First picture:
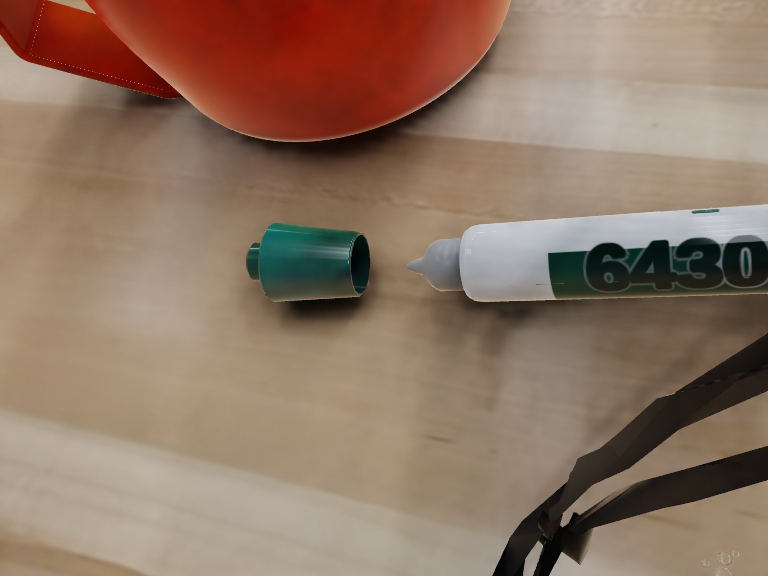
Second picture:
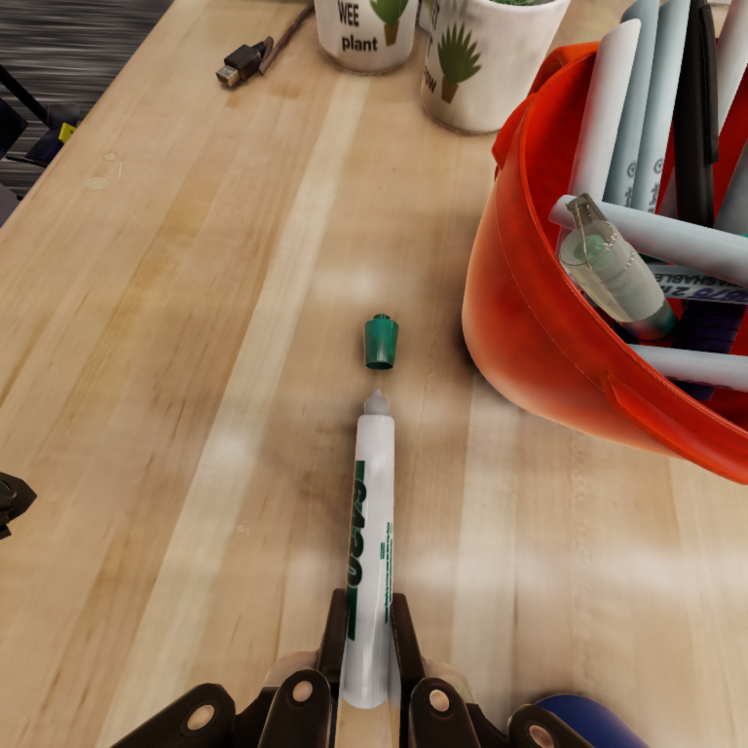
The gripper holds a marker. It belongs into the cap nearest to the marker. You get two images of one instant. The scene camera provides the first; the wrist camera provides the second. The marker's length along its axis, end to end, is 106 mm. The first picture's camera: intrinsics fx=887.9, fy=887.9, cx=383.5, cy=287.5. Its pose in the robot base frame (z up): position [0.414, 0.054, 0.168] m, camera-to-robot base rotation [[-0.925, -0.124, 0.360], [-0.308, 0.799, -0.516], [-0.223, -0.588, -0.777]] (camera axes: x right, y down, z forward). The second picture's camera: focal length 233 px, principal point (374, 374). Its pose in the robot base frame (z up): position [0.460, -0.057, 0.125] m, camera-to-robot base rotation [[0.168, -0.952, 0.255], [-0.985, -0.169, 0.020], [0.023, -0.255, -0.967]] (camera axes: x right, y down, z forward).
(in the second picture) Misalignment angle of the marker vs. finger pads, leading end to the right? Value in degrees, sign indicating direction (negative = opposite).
-1

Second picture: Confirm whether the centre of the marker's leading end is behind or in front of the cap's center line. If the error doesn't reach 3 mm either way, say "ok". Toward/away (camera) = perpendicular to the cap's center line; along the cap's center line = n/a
ok

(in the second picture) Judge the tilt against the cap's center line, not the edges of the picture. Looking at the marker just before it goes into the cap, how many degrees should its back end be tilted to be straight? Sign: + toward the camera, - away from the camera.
-7°

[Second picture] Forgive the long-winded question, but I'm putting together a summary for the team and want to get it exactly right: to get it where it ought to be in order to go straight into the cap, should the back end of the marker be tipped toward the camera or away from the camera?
Away
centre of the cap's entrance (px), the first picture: (360, 264)
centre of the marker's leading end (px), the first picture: (407, 266)
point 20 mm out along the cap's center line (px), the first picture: (443, 266)
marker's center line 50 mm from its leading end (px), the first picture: (629, 255)
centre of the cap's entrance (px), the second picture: (379, 365)
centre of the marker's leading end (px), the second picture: (377, 388)
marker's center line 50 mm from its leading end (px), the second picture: (372, 499)
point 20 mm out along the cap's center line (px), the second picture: (377, 404)
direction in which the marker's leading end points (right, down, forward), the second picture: [0.05, -0.93, 0.36]
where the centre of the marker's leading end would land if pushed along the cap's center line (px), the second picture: (378, 365)
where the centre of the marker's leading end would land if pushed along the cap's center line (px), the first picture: (360, 265)
